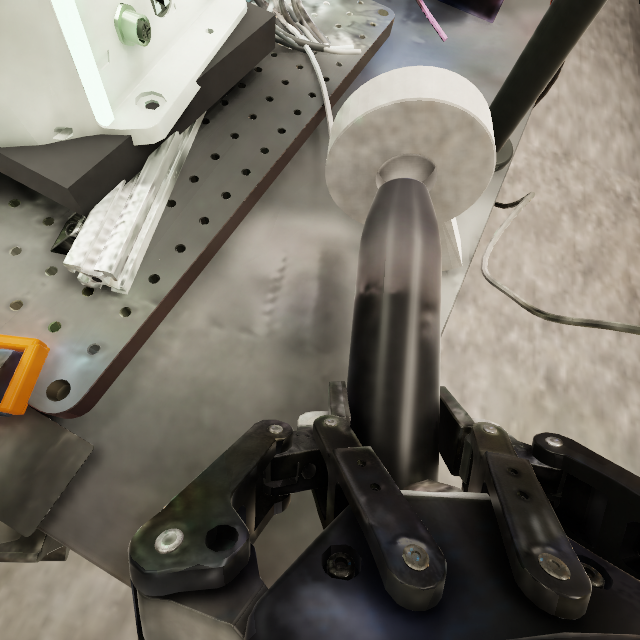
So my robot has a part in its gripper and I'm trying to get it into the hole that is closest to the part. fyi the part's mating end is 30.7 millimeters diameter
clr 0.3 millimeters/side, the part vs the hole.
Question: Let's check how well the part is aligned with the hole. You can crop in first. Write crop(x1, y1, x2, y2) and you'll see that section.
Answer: crop(260, 80, 600, 420)
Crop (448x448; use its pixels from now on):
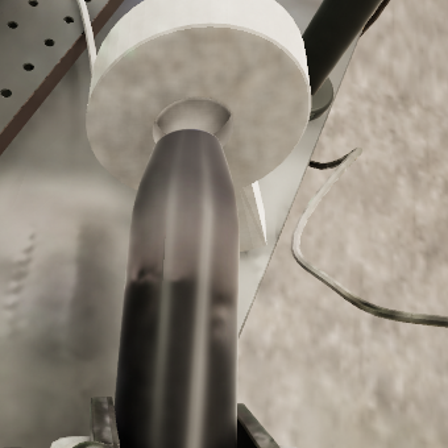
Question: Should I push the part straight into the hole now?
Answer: No. Tilt the part's back end 10° to the near side, pivoting on its leading end. Move the part 2 mm right and 3 mm to the far side. Then guide it straight in.
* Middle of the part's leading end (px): x=187, y=146
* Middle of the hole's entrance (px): x=192, y=130
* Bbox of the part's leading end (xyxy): [154, 125, 221, 165]
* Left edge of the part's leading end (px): x=153, y=148
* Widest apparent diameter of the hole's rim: 82 px
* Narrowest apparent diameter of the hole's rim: 61 px
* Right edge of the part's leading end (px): x=221, y=145
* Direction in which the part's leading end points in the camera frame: [0.10, -0.96, 0.25]
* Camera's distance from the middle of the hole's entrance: 20.6 cm
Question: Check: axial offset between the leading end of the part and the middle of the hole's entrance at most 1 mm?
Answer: No
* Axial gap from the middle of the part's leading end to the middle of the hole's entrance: 12 mm
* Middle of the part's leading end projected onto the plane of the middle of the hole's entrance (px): x=187, y=124
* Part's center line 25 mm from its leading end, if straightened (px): x=185, y=198
